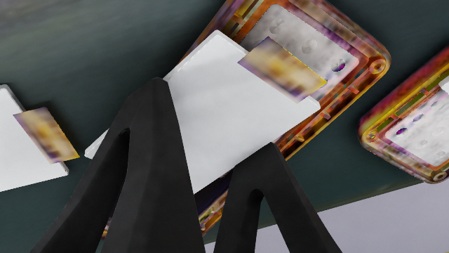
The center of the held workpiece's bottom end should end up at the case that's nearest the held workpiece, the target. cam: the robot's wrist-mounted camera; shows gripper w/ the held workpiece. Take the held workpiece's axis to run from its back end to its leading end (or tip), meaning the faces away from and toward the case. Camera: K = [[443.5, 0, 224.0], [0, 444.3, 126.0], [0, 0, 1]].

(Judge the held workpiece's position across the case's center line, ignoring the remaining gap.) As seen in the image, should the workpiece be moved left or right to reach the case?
Right
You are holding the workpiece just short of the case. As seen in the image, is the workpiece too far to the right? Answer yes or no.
No
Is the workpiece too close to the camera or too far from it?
Too close
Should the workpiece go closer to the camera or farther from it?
Farther
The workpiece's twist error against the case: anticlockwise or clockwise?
The twist error is clockwise.
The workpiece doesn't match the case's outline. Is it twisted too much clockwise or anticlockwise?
clockwise
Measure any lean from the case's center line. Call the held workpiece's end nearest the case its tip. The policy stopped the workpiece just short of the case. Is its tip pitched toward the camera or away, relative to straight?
Its tip is pitched toward the camera.
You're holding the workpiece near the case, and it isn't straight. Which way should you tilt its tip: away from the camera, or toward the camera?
away
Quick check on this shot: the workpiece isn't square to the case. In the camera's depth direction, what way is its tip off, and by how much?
Toward the camera, 5°
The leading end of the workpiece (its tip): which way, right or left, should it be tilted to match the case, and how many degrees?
Left, 2°
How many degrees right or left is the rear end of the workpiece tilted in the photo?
2° left.
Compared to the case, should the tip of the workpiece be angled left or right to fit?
Left.
